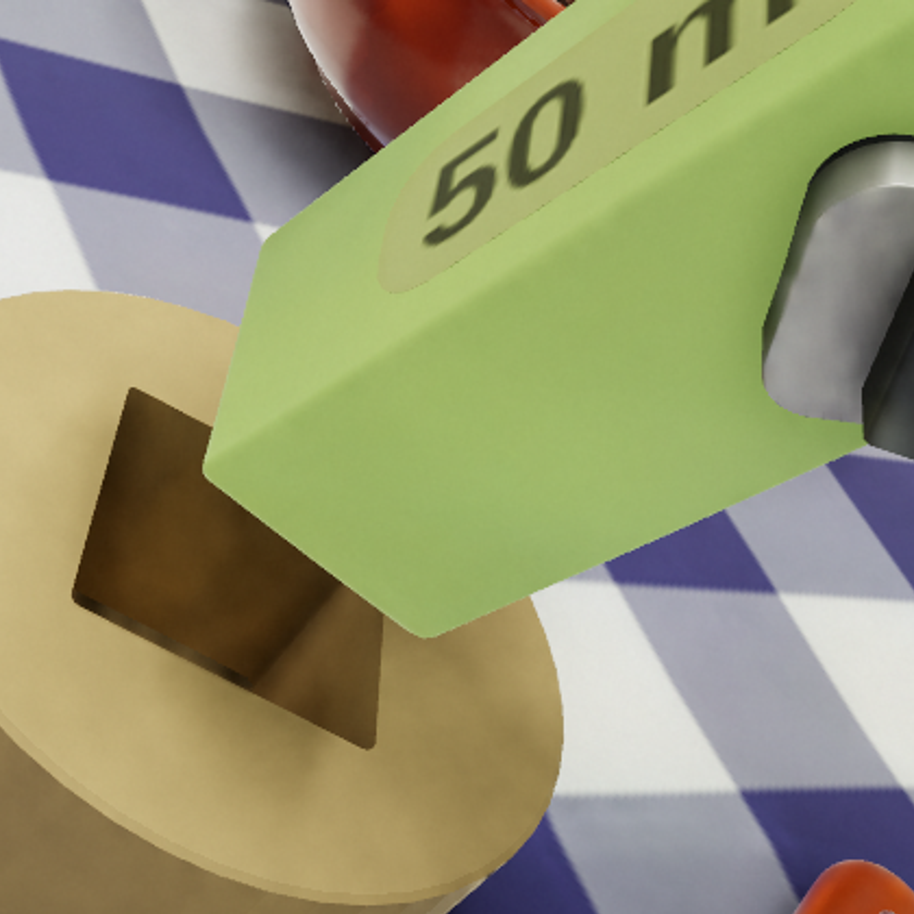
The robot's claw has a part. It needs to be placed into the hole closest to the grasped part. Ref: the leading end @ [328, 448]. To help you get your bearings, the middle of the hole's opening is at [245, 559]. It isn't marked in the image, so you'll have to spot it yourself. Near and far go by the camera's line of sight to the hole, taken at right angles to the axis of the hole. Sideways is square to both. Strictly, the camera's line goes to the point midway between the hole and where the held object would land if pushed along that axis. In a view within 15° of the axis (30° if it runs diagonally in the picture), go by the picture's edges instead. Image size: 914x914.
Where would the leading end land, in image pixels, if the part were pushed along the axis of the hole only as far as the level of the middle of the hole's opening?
[241, 559]

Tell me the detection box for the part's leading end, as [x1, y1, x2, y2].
[189, 257, 446, 644]

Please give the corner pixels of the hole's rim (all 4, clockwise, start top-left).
[129, 384], [392, 519], [374, 753], [67, 606]

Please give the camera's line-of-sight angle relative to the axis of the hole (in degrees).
52

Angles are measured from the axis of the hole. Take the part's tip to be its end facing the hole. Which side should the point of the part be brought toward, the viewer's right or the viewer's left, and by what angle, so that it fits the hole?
The viewer's right, 18°

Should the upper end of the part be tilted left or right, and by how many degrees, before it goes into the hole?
Left, 18 degrees

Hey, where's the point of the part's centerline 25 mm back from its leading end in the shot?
[523, 333]

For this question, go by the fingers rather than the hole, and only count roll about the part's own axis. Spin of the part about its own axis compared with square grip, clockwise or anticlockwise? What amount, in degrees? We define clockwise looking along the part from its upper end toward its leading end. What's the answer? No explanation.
0°

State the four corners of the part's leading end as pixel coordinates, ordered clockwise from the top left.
[249, 257], [446, 417], [410, 644], [189, 484]

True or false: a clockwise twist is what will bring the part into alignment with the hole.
True

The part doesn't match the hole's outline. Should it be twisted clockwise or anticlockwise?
clockwise

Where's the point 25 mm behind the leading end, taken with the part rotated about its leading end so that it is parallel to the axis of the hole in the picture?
[472, 262]

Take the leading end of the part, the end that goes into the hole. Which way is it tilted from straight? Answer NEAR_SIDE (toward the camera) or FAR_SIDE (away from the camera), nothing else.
FAR_SIDE

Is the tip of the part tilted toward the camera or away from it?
away
